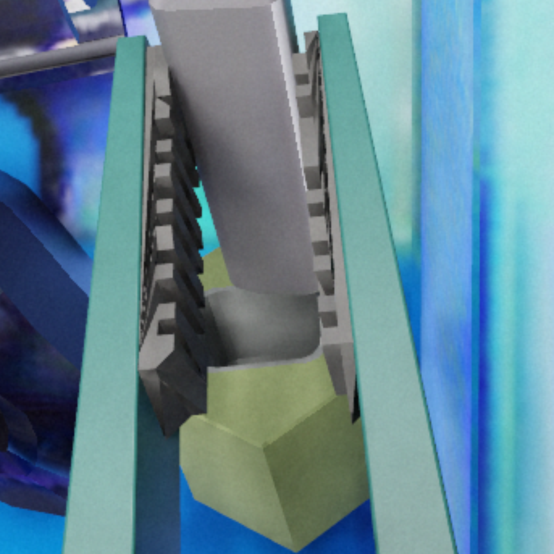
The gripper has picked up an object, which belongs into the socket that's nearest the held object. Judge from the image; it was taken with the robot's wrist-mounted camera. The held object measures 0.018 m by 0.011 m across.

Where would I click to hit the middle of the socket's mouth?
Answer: (257, 323)

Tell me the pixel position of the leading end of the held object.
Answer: (284, 273)

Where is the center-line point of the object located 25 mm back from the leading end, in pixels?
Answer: (264, 189)

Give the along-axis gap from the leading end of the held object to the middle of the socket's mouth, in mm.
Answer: 4

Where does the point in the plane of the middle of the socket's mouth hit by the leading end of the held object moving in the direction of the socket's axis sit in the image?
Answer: (287, 287)

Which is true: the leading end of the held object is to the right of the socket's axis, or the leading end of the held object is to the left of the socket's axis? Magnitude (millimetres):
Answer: 7 mm right

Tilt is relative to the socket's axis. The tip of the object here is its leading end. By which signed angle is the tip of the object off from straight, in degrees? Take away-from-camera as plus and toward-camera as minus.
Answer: +5°

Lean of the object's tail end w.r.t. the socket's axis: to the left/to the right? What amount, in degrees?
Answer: 1° right

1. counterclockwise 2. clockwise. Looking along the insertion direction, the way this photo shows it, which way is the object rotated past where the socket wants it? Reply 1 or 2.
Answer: 2

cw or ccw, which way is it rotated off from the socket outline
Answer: cw

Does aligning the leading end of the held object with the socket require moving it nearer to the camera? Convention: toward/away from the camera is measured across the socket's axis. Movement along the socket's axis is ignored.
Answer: Yes

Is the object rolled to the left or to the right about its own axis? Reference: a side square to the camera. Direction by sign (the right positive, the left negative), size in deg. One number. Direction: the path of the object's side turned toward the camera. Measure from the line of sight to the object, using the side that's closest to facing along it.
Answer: -15

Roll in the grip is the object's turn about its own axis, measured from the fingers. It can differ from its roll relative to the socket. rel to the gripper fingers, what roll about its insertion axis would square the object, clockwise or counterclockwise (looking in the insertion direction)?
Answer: counterclockwise

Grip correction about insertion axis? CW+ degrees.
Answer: -6°
